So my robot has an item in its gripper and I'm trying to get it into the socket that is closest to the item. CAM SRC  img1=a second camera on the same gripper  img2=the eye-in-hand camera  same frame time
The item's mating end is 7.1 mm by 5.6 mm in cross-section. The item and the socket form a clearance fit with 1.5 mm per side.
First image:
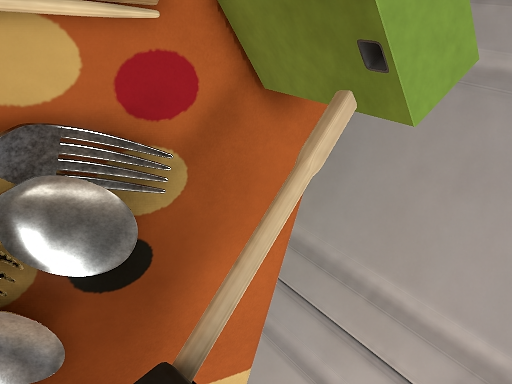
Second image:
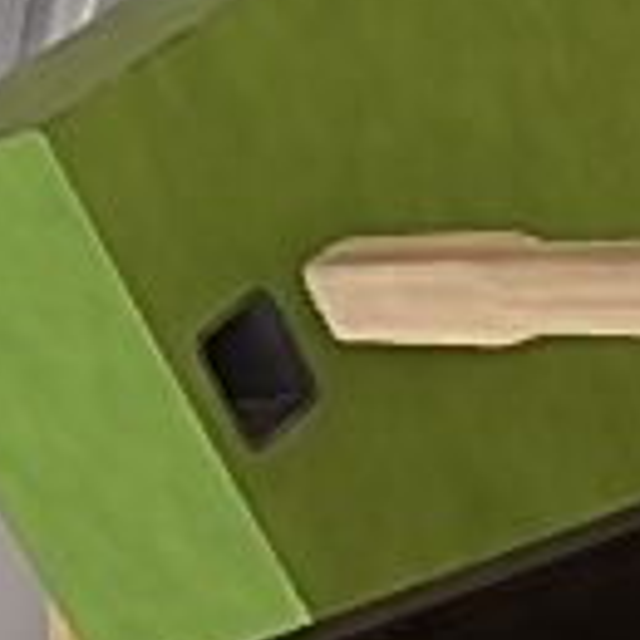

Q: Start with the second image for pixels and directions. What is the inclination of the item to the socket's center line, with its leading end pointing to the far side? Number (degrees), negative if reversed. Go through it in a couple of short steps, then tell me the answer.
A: Leading end at (339, 289)
30 mm back along its center line: (532, 288)
If it were straight, that would be at (615, 240)
The difference has a component of 77.5 px to the near side
At about 9.76 px/mm, that's 77.5 / 9.76 = 7.9 mm
Its tail end leans asin(7.9 / 30) = 15° that way, so its leading end points to the far side
Final answer: 15
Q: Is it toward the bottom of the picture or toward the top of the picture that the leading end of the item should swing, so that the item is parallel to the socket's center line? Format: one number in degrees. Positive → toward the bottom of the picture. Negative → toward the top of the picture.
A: 5
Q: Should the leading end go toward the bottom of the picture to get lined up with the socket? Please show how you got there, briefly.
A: Leading end at (339, 289), socket at (258, 369)
Gap along the axis ≈ 13.5 mm
Pushed straight in, it lands at (235, 308)
Its miss has a component of 64.2 px toward the top of the picture
Scale that way ≈ 11.88 px/mm
Offset = 64.2 / 11.88 = 5.4 mm
Final answer: Yes
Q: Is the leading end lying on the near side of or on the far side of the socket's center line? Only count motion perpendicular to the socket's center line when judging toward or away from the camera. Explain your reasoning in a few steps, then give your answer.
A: The second image: leading end at (339, 289), socket at (258, 369)
The first image: leading end at (348, 97), socket at (372, 56)
Let g be the gap along the axis, d the offset away from the second image's camera, and s the offset downward in the second image
s ≈ -5.4 mm
In the second image it looks 7.4 mm out along the axis: 0.63 g + 0.78 d + 0.02 s = 7.4
In the first image it looks 3.8 mm across the axis (down is positive): -0.88 d - 0.48 s = 3.8
Solving: g = 13.6 mm, d = -1.4 mm
Final answer: Near side
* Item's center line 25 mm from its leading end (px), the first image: (312, 155)
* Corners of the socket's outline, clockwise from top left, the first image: (357, 41), (379, 43), (388, 71), (367, 68)
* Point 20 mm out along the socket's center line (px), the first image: (330, 97)
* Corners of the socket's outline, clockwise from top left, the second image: (197, 345), (262, 292), (316, 393), (253, 447)
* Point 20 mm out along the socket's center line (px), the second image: (416, 346)
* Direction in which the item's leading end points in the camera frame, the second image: [-0.59, -0.02, 0.81]
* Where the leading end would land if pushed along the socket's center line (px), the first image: (375, 70)
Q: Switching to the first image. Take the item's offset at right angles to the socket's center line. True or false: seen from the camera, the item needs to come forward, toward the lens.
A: True
